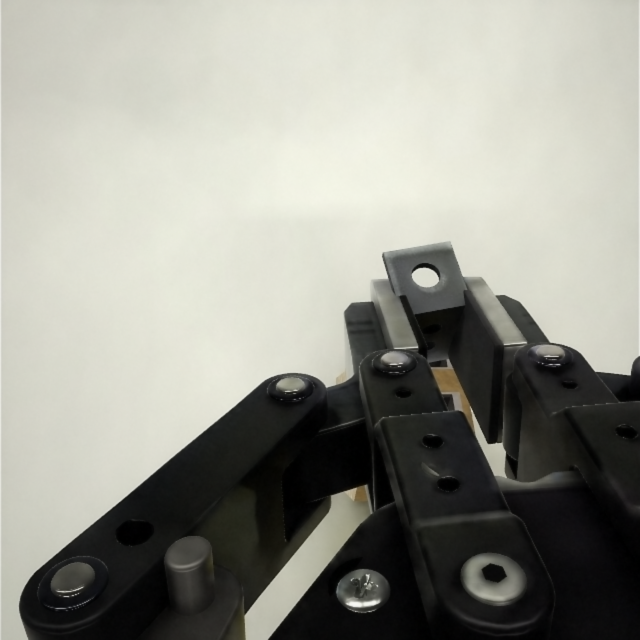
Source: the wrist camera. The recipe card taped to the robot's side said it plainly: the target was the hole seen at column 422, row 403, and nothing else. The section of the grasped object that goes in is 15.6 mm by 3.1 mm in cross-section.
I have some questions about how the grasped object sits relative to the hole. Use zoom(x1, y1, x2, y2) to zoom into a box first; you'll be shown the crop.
zoom(280, 270, 540, 530)
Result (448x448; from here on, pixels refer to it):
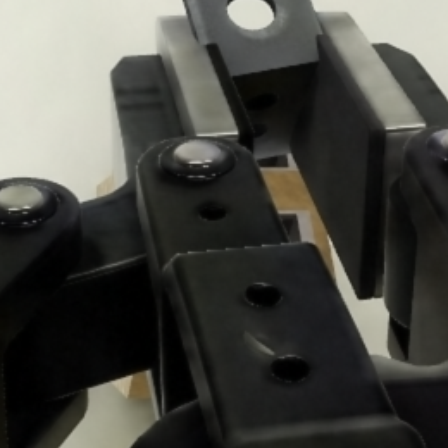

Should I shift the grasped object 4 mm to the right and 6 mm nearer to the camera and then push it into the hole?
No. That move goes the wrong way. Tilt the grasped object's tail end 7° further from the camera, pivoting on its leading end. Roll it 9° clockwise, as seen from its tail end. Shift the grasped object 4 mm to the right and 6 mm further from the camera. Then push it straight in.

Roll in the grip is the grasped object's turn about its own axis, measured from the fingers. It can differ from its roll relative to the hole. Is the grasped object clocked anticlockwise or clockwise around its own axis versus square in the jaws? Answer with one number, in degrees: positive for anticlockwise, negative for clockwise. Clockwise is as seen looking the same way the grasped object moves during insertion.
8

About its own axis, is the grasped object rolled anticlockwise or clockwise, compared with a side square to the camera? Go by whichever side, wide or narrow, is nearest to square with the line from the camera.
Anticlockwise
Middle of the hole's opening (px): (244, 229)
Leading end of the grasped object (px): (240, 152)
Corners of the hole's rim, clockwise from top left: (188, 215), (296, 213), (301, 243), (192, 245)
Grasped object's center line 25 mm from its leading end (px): (266, 65)
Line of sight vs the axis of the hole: 31°
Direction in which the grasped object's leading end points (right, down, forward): [-0.01, 0.48, 0.88]
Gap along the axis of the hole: 30 mm
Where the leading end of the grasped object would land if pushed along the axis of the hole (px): (211, 251)
